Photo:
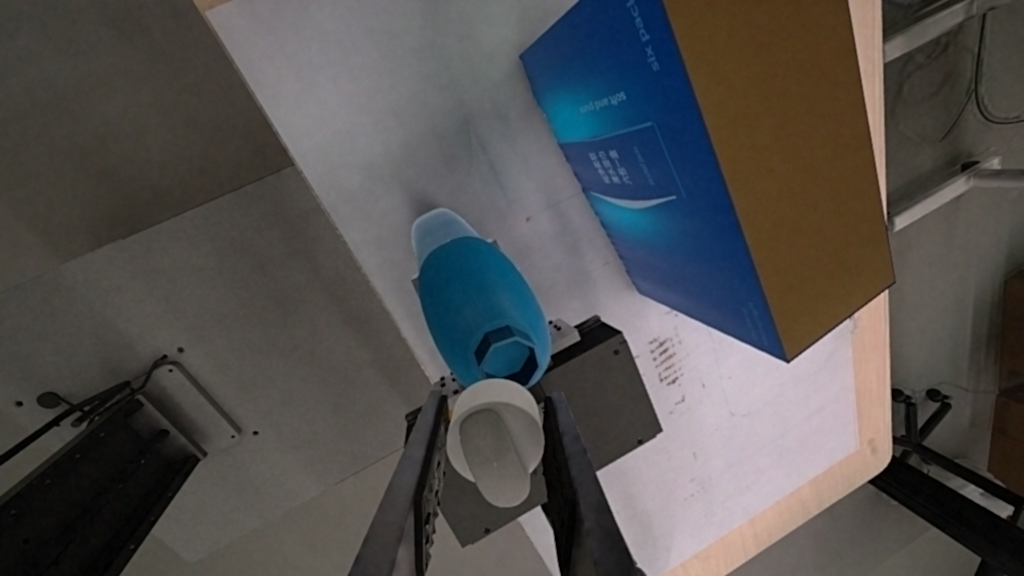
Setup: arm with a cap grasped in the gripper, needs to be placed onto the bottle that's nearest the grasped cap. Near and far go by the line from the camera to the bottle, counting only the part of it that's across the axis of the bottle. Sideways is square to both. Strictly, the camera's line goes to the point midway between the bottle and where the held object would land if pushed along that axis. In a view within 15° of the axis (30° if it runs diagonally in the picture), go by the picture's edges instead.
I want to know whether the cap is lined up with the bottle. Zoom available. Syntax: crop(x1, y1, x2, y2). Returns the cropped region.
crop(370, 300, 580, 510)
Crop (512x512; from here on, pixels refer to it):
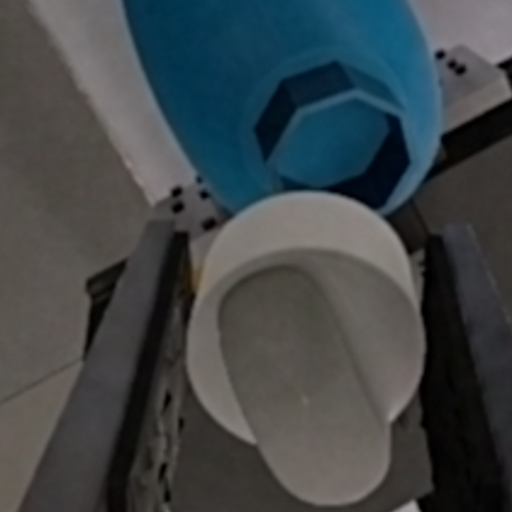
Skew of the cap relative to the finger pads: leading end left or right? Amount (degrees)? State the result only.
0 deg
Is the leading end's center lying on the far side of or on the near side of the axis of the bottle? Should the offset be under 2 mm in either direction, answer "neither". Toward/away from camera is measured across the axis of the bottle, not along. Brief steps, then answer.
Leading end at (306, 285), bottle at (345, 162)
Gap along the axis ≈ 15.8 mm
Pushed straight on, it lands at (285, 228)
Its miss has a component of 32.7 px to the far side
Scale that way ≈ 5.12 px/mm
Offset = 32.7 / 5.12 = 6.4 mm
Final answer: far side
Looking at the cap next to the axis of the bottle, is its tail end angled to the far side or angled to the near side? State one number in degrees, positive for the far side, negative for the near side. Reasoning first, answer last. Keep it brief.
Leading end at (306, 285)
20 mm back along its center line: (305, 377)
If it were straight, that would be at (341, 376)
The difference has a component of 12.6 px to the near side
At about 6.03 px/mm, that's 12.6 / 6.03 = 2.1 mm
Its tail end leans asin(2.1 / 20) = 6° that way, so its leading end points to the far side
Final answer: -6
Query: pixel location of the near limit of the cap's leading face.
(267, 199)
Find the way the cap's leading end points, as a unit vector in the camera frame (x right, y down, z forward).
[-0.04, -0.27, 0.96]
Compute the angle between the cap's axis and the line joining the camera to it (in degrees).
35
